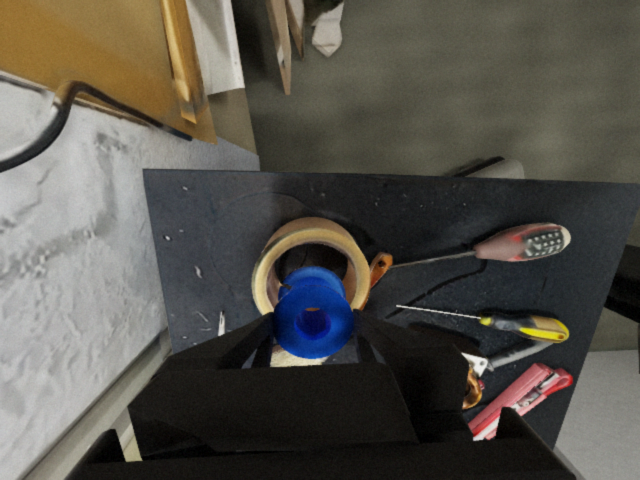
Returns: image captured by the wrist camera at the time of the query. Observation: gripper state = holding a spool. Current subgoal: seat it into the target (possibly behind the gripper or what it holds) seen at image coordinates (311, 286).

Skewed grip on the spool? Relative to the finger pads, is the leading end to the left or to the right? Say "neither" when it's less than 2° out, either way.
neither
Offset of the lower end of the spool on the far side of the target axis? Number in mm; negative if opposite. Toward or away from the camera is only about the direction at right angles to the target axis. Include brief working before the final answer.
Leading end at (312, 297), target at (311, 286)
Gap along the axis ≈ 29.0 mm
Pushed straight in, it lands at (311, 280)
Its miss has a component of 6.5 px nearer to the camera
Scale that way ≈ 1.05 px/mm
Offset = 6.5 / 1.05 = 6.2 mm
Answer: -6.2
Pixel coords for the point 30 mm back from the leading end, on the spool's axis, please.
(312, 320)
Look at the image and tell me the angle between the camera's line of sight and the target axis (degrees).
27°
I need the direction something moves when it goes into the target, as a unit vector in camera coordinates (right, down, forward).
[-0.04, -0.28, 0.96]
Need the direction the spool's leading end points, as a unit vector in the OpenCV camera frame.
[-0.04, -0.25, 0.97]
